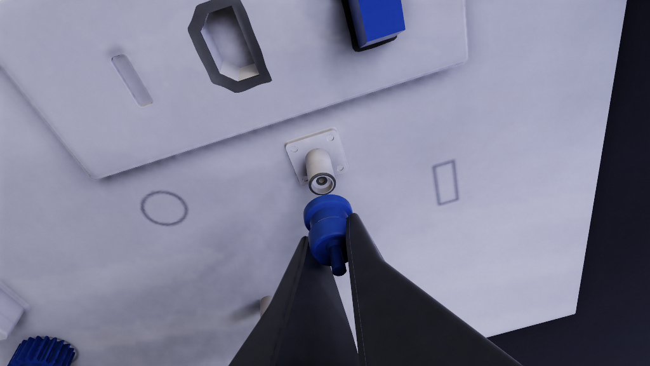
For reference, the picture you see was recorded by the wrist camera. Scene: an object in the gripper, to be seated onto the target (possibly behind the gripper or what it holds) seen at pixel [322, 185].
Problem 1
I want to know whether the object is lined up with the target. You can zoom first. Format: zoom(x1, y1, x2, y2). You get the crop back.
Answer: zoom(260, 150, 400, 290)
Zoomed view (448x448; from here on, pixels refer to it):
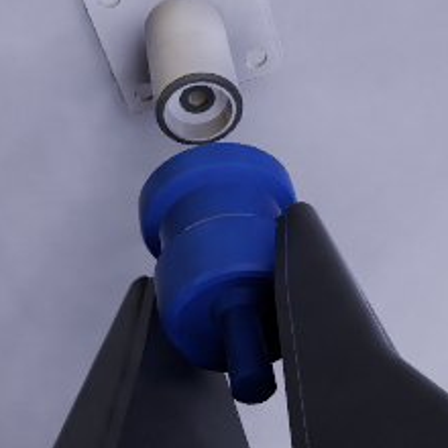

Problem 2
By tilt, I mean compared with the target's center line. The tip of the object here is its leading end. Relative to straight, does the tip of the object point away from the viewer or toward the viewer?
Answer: toward

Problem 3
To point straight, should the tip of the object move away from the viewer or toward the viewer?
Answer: away

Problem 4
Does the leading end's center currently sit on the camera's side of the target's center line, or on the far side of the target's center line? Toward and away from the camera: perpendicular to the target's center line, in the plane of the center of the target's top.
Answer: Far side

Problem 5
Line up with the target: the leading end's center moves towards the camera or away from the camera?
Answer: Towards

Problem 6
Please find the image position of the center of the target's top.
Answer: (199, 112)

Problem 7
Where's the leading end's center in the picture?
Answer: (215, 198)

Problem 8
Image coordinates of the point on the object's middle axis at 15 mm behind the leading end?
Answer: (241, 325)

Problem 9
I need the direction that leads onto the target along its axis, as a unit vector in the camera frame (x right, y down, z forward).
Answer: [-0.12, -0.57, 0.81]

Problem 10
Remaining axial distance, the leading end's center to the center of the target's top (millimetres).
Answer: 10.7 mm

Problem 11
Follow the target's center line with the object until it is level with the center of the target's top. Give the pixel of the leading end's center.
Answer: (201, 127)

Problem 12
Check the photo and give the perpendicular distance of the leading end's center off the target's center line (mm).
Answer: 1.9
